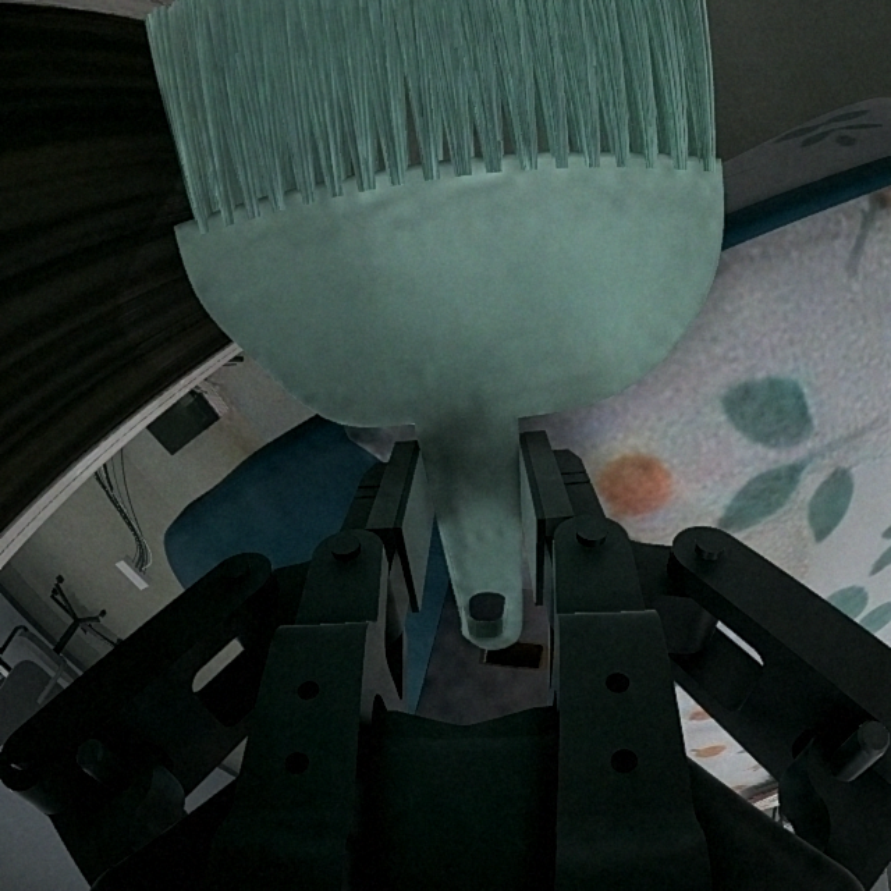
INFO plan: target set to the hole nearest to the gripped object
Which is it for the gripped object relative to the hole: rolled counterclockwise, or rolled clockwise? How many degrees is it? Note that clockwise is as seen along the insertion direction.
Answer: 7 degrees counterclockwise
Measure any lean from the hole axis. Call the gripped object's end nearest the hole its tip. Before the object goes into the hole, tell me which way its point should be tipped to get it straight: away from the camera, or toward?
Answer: Away
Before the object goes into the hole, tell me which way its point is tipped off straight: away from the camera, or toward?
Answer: Toward
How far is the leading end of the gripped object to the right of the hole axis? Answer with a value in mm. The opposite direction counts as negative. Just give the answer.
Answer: -7
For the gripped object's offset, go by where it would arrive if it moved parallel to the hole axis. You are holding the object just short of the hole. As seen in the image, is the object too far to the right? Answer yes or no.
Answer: No
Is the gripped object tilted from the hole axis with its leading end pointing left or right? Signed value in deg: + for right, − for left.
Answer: 8
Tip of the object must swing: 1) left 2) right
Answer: 1
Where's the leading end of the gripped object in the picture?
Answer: (495, 641)
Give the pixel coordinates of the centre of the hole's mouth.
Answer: (514, 653)
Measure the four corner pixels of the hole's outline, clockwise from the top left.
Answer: (487, 638), (544, 644), (542, 669), (483, 662)
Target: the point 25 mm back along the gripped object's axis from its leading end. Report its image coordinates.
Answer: (489, 589)
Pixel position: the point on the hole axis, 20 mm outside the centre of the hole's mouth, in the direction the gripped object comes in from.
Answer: (520, 621)
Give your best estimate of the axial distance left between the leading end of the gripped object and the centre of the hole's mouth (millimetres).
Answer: 8
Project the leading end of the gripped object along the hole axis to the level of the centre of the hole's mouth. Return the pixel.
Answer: (493, 654)
